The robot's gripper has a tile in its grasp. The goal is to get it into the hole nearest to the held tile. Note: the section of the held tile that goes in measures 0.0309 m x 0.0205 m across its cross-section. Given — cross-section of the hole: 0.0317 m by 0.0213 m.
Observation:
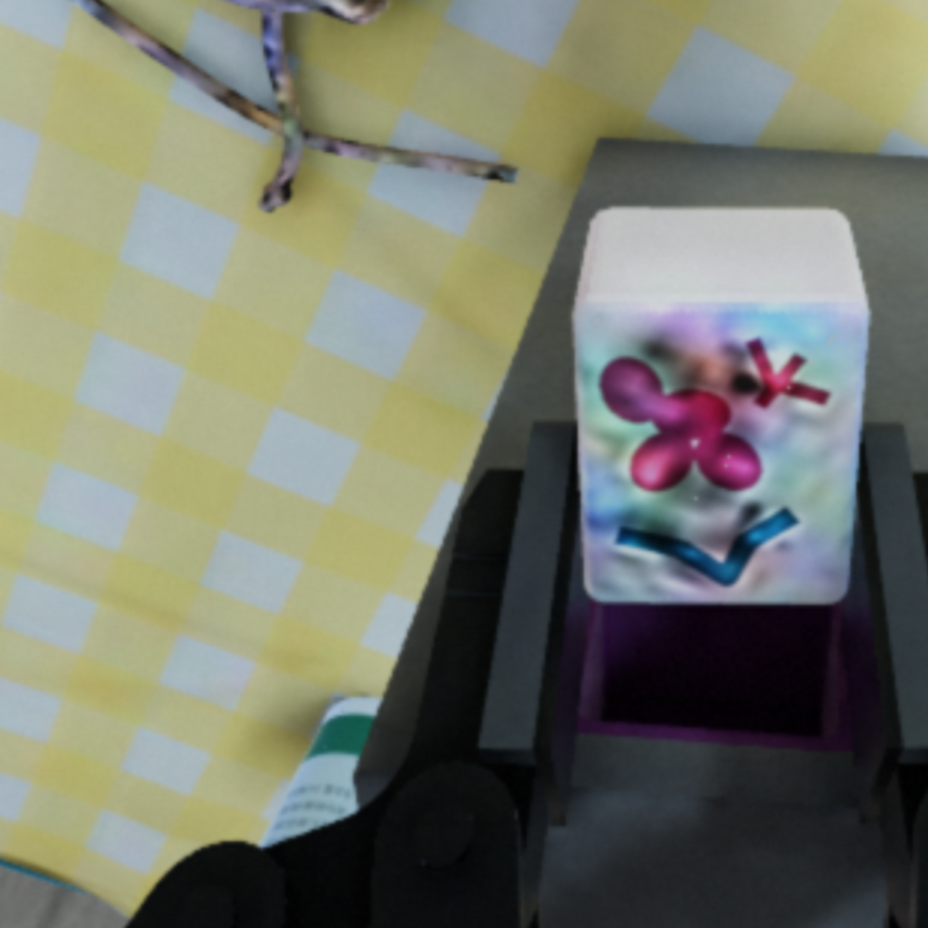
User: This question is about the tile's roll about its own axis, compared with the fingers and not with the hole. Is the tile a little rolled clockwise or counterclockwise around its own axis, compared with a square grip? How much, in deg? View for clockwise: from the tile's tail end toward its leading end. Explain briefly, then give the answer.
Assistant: Across its leading end, its midline runs from (593, 541) to (837, 543)
Square in the fingers, that would run from (593, 540) to (837, 543)
So it's rolled about 0°
Answer: 0°
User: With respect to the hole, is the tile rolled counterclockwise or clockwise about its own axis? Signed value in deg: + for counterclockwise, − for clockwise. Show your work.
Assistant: Across its leading end, its midline runs from (593, 541) to (837, 543)
Matched to the hole, that would run from (594, 533) to (837, 550)
So it's rolled about 4° counterclockwise
Answer: +4
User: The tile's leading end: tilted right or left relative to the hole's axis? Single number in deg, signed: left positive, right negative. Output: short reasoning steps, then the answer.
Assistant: Leading end at (715, 542)
30 mm back along its center line: (724, 345)
If it were straight, that would be at (724, 346)
The difference has a component of 0.9 px left
At about 8.92 px/mm, that's 0.9 / 8.92 = 0.1 mm
Its tail end leans asin(0.1 / 30) = 0° that way
Answer: 0
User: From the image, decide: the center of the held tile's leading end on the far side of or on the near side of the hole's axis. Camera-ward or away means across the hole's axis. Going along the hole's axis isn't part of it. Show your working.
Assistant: Leading end at (715, 542), hole at (713, 650)
Gap along the axis ≈ 15.0 mm
Pushed straight in, it lands at (712, 626)
Its miss has a component of 24.5 px to the far side
Scale that way ≈ 6.71 px/mm
Offset = 24.5 / 6.71 = 3.7 mm
Answer: far side
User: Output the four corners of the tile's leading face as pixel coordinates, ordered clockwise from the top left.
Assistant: (600, 481), (828, 483), (846, 610), (584, 609)
